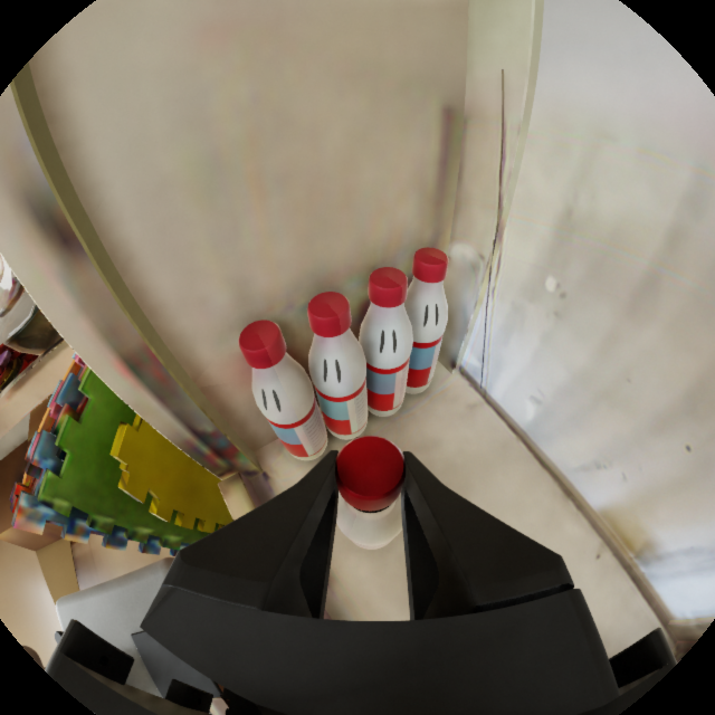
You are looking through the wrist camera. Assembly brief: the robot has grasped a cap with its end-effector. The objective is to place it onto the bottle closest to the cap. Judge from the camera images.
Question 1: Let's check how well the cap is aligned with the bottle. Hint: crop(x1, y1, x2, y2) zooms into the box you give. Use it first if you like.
crop(310, 440, 430, 560)
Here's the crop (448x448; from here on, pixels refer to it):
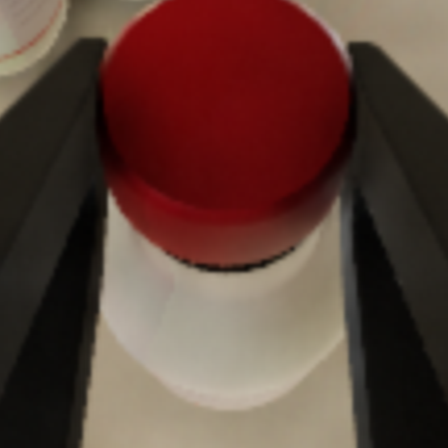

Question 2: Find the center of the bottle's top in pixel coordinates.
(228, 173)

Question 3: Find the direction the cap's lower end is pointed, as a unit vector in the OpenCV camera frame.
[0.03, 0.68, 0.73]

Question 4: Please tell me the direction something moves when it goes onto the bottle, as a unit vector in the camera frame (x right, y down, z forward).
[0.04, 0.61, 0.79]

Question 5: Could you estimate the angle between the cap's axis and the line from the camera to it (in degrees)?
20°

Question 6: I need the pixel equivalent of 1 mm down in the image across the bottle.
9.3

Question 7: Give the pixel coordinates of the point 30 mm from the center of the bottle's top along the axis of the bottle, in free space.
(227, 83)

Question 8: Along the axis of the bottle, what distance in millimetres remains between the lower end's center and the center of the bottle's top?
Can't tell exactly from nearly end-on: probably 0 to 12 mm. A look from the side would help.

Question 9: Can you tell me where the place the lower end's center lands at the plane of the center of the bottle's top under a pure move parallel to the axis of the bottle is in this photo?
(225, 154)

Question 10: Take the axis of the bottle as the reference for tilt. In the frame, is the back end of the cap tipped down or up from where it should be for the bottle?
up

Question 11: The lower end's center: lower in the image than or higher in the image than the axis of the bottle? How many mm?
higher, 2.1 mm
